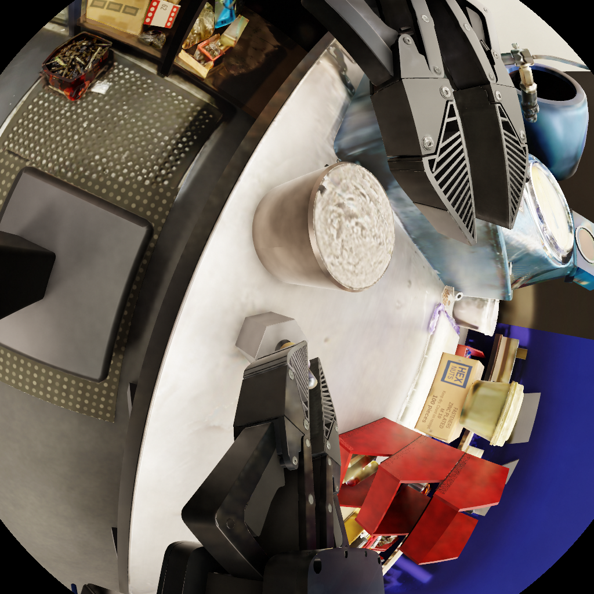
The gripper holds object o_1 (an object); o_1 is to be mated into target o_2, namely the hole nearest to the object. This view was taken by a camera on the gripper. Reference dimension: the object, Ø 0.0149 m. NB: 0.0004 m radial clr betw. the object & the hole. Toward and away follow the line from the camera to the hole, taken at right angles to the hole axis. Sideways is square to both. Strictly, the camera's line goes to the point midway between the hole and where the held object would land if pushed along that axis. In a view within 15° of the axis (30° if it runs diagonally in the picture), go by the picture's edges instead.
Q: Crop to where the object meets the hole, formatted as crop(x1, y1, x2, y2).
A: crop(250, 290, 370, 410)
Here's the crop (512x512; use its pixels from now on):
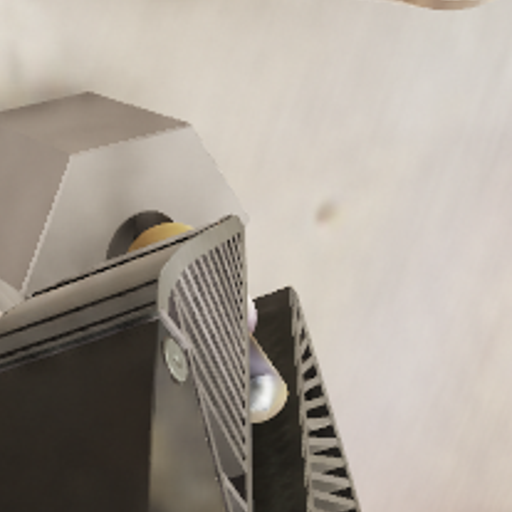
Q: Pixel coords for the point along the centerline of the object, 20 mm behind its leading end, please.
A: (207, 321)
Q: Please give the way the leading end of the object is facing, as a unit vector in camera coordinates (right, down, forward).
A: [-0.34, -0.27, 0.90]
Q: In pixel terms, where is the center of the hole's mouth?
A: (144, 254)
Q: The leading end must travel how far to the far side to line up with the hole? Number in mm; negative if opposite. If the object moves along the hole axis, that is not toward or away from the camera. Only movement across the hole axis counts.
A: 0
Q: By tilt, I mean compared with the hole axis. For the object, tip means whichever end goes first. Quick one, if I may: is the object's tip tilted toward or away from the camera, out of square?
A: Away
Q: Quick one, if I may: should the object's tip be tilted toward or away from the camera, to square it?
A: Toward
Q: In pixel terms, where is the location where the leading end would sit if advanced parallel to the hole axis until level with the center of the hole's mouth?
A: (146, 252)
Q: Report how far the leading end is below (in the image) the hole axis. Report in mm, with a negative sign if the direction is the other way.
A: 0
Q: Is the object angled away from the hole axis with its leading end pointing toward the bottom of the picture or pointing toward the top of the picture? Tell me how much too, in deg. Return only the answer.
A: 16 degrees up
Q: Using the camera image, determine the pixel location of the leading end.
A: (166, 262)
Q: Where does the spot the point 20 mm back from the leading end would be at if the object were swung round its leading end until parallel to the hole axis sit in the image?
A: (241, 298)
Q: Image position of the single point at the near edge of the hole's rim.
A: (111, 238)
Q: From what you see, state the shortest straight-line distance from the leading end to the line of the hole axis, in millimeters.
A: 0
